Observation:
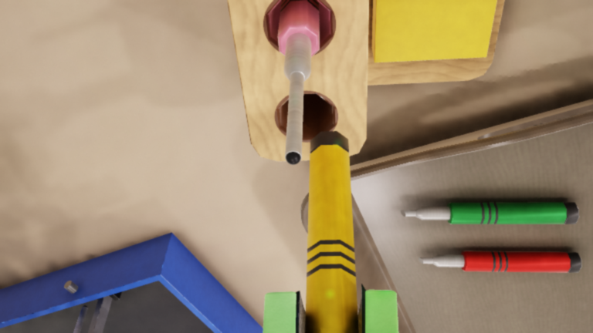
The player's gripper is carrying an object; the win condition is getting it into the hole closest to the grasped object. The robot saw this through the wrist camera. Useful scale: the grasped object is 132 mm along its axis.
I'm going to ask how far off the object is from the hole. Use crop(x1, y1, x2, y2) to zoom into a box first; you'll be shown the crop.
crop(210, 10, 440, 240)
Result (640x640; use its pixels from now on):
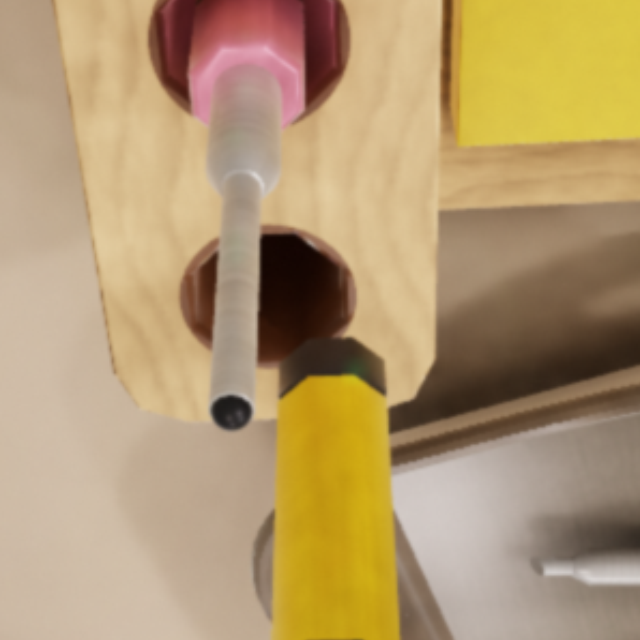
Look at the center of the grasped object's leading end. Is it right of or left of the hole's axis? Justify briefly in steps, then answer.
Leading end at (332, 373), hole at (267, 299)
Gap along the axis ≈ 21.2 mm
Pushed straight in, it lands at (329, 274)
Its miss has a component of 61.3 px right
Scale that way ≈ 7.34 px/mm
Offset = 61.3 / 7.34 = 8.4 mm
Final answer: right
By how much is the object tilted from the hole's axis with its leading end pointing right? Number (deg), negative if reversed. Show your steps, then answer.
Leading end at (332, 373)
30 mm back along its center line: (334, 552)
If it were straight, that would be at (337, 545)
The difference has a component of 3.0 px left
At about 9.16 px/mm, that's 3.0 / 9.16 = 0.3 mm
Its tail end leans asin(0.3 / 30) = 1° that way, so its leading end points right
Final answer: 1
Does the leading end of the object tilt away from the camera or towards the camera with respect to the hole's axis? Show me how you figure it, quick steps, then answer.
If it were straight, the object would be seen about 39° from end-on
It's seen about 41° from end-on
Its tail end leans 41 - 39 = 2° away from the camera, so its leading end points towards the camera
Final answer: towards
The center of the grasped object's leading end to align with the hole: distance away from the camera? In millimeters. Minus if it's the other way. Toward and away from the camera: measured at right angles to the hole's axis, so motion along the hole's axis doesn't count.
4.0
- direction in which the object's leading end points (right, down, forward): [0.04, -0.69, 0.73]
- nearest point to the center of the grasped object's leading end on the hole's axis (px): (265, 398)
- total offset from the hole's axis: 9.3 mm
